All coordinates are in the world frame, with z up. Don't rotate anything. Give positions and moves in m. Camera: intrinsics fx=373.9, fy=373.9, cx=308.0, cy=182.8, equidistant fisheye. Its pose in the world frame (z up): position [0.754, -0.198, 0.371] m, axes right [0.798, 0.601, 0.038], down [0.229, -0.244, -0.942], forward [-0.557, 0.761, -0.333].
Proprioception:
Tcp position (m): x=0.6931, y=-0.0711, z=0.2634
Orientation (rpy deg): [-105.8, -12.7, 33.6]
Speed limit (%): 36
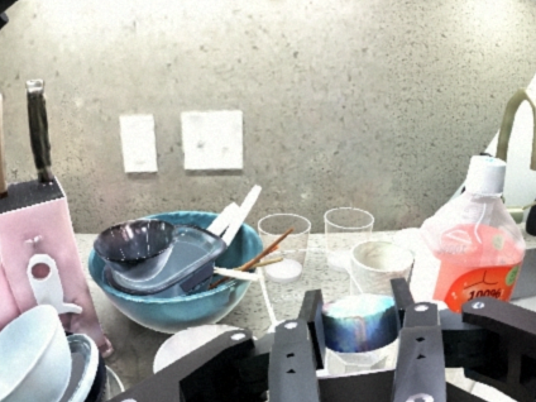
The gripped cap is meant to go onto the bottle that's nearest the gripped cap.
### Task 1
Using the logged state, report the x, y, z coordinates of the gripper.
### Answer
x=0.6931, y=-0.0711, z=0.2634
